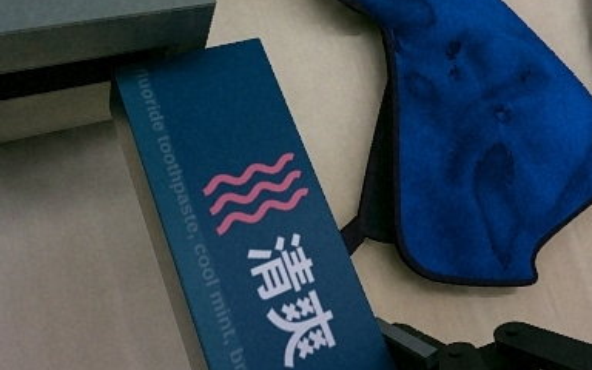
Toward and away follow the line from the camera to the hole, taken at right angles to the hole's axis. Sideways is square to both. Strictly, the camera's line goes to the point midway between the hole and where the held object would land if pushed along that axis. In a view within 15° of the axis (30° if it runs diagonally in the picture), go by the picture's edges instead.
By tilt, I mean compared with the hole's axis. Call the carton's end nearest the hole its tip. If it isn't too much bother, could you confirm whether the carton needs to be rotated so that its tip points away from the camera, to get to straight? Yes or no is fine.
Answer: No

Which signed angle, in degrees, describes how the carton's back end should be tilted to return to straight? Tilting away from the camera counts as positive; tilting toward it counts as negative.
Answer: +13°

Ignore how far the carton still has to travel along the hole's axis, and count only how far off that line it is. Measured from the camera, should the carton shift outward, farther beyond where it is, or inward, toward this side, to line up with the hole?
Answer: Inward

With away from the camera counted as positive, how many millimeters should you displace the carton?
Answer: -5 mm

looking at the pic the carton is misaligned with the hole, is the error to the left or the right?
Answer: to the right

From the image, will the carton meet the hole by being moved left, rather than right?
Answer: Yes

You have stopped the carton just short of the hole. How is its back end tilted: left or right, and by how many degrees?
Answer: Right, 2°

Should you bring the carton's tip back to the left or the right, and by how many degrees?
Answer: The right, 2°

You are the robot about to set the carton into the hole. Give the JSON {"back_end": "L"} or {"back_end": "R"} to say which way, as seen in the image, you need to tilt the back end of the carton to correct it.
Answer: {"back_end": "L"}
